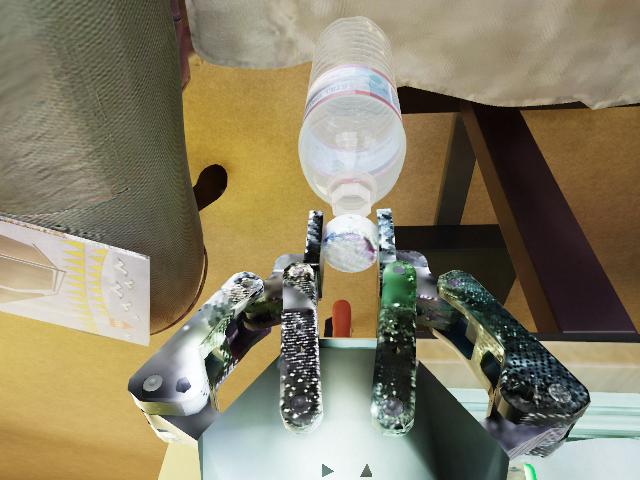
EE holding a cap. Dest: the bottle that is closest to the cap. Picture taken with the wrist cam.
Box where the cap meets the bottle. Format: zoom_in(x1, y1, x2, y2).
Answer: zoom_in(240, 130, 400, 290)
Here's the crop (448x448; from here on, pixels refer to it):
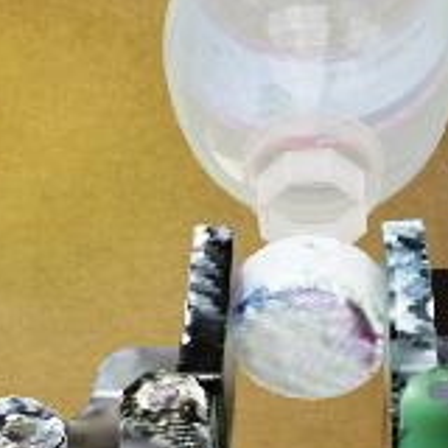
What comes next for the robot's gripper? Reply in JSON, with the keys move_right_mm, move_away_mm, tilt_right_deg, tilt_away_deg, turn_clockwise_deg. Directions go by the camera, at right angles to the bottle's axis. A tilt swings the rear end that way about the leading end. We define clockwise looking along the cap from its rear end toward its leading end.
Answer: {"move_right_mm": 0.2, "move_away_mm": 6.0, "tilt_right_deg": 1, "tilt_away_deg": 10, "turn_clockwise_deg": 0}
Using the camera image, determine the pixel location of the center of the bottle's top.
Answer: (312, 217)
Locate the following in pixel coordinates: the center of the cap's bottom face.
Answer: (310, 301)
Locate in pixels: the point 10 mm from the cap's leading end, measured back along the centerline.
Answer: (309, 339)
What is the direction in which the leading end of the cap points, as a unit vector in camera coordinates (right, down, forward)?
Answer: [0.07, -0.60, 0.79]
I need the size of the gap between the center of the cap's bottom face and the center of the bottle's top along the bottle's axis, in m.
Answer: 0.0274 m
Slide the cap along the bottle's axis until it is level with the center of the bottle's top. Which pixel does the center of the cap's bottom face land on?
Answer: (311, 193)
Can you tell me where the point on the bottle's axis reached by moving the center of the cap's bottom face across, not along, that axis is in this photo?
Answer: (311, 326)
